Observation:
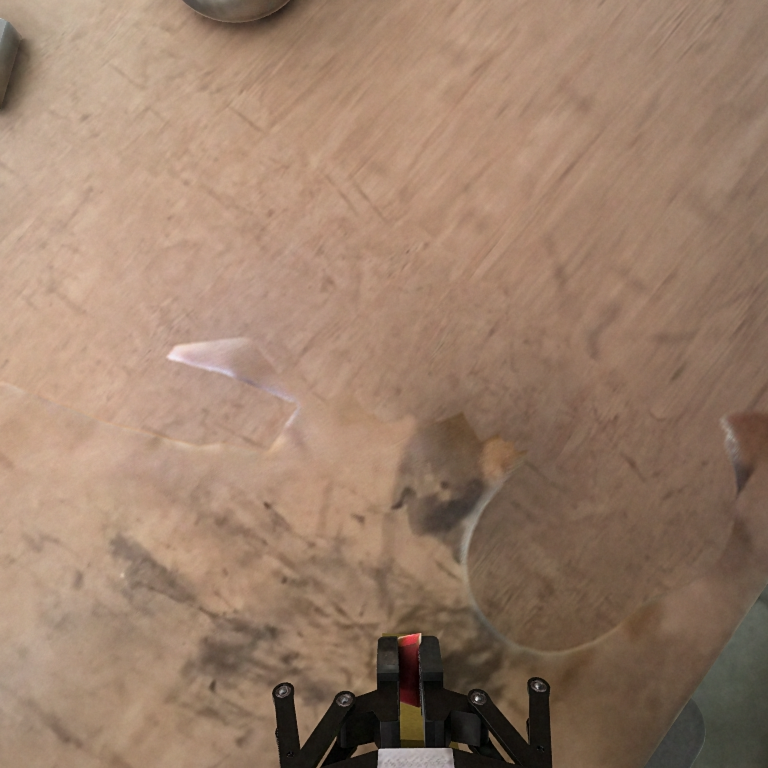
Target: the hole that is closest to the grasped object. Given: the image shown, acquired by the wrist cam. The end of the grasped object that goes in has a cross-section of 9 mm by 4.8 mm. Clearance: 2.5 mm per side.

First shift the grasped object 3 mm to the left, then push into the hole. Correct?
No. That move goes the wrong way. Swing the grasped object's rear end 4° to the right and 8° further from the camera, pivoting on its leading end. Turn it 26° anticlockwise, as seen from its rear end. Move the grasped object 3 mm to the right. Then slide it straight in.
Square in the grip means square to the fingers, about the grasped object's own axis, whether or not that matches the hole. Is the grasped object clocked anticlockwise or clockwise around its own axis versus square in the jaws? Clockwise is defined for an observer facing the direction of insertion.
Clockwise
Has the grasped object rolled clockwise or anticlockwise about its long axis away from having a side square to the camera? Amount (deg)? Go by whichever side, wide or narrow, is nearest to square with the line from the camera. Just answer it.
Clockwise, 23°
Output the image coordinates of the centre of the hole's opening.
[416, 748]
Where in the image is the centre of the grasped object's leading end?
[410, 703]
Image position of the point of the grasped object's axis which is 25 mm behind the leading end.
[408, 638]
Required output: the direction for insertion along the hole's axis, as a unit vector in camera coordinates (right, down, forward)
[-0.05, 0.99, -0.12]
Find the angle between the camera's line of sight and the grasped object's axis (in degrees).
54°
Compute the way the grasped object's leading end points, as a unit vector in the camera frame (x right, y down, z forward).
[0.03, 1.00, 0.01]
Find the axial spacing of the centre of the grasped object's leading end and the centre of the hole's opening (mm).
16 mm
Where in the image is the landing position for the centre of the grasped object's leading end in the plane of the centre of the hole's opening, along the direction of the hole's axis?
[408, 748]
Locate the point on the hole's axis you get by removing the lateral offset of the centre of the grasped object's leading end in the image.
[418, 703]
